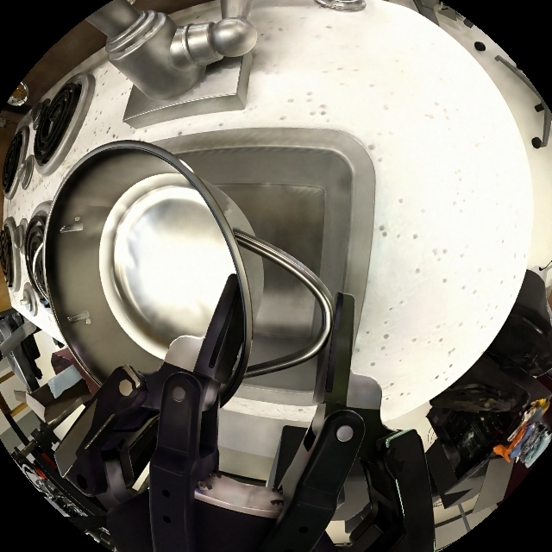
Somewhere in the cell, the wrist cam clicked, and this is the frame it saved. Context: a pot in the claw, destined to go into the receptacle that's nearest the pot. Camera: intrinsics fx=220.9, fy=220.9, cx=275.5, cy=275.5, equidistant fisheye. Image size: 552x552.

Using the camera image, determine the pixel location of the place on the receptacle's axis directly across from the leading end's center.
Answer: x=164, y=272

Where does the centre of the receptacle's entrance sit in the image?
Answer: x=167, y=271

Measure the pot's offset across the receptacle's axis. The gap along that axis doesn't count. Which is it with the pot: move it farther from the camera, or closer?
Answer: Move it farther from the camera, 9.0 mm.

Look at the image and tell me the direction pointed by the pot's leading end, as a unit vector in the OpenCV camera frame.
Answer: [0.12, -0.23, 0.97]

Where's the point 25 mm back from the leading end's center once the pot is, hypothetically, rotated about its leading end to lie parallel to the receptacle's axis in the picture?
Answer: x=151, y=280

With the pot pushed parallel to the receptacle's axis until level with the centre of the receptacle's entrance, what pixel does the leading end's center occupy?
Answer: x=178, y=270

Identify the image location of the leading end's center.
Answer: x=175, y=271

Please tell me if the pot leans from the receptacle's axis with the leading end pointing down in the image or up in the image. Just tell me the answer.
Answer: up

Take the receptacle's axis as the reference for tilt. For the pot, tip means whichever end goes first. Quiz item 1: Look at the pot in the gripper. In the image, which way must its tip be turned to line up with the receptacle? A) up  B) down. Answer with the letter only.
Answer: B

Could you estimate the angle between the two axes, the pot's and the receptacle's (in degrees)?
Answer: 2
